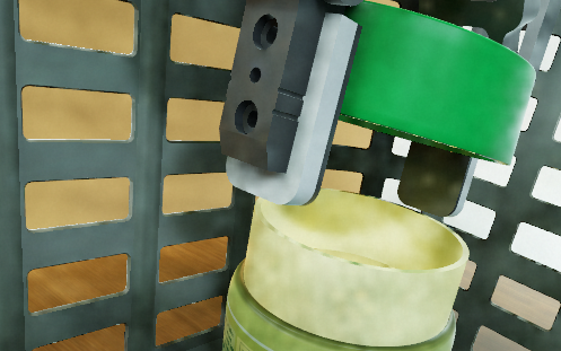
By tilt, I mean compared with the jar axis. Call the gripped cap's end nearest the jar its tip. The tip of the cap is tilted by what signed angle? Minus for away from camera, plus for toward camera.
+9°
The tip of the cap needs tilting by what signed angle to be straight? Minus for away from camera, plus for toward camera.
-9°
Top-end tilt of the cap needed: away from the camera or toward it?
The top end needs tilting 9° toward the camera.
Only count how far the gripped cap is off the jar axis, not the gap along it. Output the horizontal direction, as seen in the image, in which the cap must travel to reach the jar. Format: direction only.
right
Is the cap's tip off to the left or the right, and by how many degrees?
The left, 2°
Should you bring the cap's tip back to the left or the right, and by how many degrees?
The right, 2°
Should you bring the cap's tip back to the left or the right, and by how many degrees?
The right, 2°
